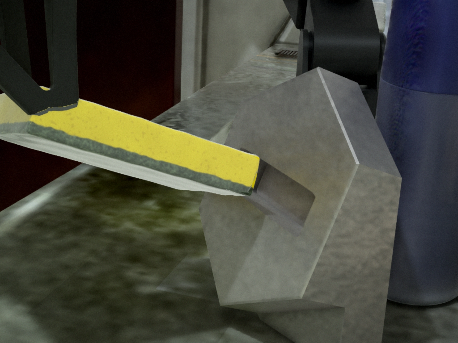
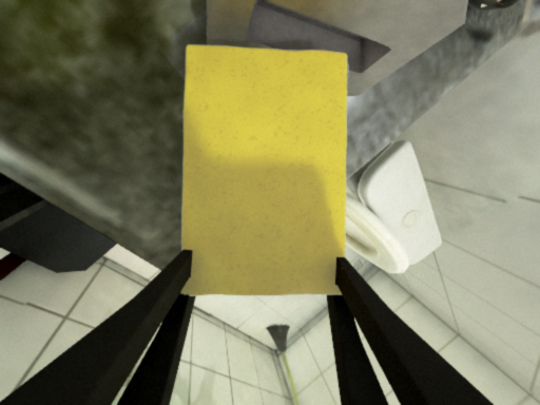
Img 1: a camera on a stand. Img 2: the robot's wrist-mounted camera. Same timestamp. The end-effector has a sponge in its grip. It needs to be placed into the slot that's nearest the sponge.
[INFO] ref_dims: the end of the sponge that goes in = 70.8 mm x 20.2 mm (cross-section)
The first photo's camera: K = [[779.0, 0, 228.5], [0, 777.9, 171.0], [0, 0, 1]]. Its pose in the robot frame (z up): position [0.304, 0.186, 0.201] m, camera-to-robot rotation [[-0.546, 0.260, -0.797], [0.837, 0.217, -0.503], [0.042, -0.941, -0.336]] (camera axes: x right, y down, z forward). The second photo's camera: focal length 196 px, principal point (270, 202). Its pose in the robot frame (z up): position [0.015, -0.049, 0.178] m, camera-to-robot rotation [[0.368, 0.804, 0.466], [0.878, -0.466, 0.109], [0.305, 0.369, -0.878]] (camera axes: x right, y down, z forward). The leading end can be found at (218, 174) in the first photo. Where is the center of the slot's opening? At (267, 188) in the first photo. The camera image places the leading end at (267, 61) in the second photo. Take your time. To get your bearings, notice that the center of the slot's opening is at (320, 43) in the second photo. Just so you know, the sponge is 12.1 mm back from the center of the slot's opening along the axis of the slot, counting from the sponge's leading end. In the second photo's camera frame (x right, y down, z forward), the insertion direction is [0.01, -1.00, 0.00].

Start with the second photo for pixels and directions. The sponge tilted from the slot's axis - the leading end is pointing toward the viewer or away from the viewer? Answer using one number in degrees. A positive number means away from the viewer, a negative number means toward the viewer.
0
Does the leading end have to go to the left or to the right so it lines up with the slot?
Right
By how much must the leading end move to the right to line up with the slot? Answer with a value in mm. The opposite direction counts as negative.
25
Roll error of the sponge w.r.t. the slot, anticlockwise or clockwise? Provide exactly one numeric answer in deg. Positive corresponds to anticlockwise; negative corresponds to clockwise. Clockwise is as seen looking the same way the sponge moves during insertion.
17
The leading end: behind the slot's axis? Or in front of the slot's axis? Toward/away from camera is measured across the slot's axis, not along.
In front
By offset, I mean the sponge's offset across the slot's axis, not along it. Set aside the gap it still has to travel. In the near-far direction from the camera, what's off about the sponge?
It's too near the camera.
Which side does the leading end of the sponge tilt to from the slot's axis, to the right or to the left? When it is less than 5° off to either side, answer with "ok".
ok
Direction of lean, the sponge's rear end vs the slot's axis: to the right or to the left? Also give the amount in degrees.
0°
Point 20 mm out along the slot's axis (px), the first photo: (232, 178)
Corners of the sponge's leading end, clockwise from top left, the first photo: (188, 154), (263, 155), (253, 198), (179, 190)
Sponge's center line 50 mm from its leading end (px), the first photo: (127, 147)
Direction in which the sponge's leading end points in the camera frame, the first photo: [0.82, 0.25, 0.52]
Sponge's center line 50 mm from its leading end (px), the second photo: (265, 167)
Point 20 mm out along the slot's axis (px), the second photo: (320, 84)
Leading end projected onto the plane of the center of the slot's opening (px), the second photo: (267, 36)
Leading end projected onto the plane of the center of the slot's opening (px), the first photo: (238, 180)
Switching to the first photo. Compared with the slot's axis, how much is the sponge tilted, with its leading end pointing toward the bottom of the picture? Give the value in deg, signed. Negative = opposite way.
0
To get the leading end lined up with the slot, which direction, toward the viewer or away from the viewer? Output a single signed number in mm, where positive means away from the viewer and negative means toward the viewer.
-26
